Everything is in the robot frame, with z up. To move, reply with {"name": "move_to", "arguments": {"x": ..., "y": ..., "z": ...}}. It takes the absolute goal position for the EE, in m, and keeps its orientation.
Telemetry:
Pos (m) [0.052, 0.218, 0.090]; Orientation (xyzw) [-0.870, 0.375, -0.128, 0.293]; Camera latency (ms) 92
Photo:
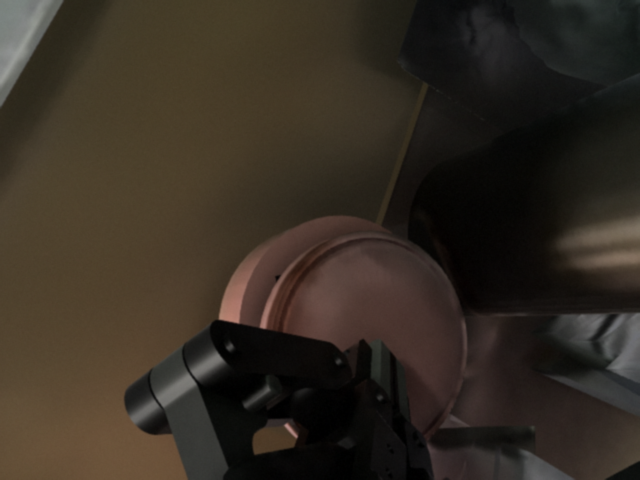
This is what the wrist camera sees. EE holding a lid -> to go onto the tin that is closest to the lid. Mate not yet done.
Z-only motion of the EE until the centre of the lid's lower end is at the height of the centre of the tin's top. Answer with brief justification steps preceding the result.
Now at [0.052, 0.218, 0.090]
Move by [0.000, 0.000, -0.004]
x: 0.052 + 0.000 = 0.052
y: 0.218 + 0.000 = 0.218
z: 0.090 - 0.004 = 0.086
Final answer: {"name": "move_to", "arguments": {"x": 0.052, "y": 0.218, "z": 0.086}}
